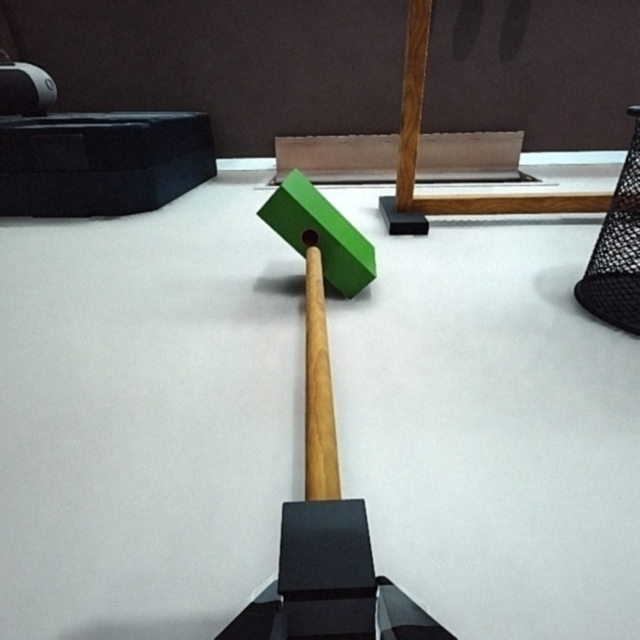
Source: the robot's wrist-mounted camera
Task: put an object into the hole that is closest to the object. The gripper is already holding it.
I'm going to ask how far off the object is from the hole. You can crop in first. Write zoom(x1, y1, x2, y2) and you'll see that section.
zoom(260, 190, 360, 290)
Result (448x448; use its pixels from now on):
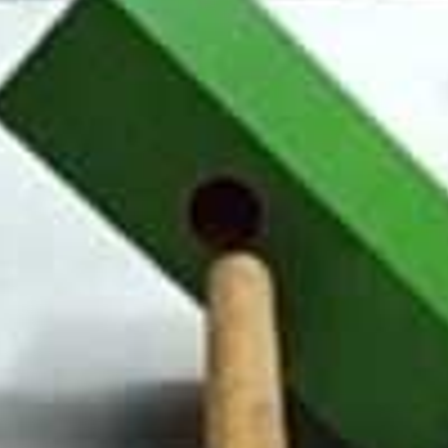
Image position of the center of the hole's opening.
(224, 213)
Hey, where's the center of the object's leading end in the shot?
(238, 281)
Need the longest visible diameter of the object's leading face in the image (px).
65
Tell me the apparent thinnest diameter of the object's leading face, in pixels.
61
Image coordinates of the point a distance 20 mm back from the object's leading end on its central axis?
(240, 344)
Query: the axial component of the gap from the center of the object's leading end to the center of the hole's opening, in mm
6.9
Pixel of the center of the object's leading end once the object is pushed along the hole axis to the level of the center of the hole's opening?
(244, 262)
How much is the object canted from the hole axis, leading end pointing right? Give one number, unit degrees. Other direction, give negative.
-7
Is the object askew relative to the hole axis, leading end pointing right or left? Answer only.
Left
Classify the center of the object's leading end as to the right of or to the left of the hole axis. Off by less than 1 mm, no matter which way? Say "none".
Right
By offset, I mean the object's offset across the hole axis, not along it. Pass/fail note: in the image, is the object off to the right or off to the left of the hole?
Off to the right
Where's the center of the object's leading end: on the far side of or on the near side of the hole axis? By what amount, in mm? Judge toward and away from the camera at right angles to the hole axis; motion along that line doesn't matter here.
5.2 mm to the far side
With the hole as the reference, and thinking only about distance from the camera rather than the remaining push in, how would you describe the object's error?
Further from the camera than the target
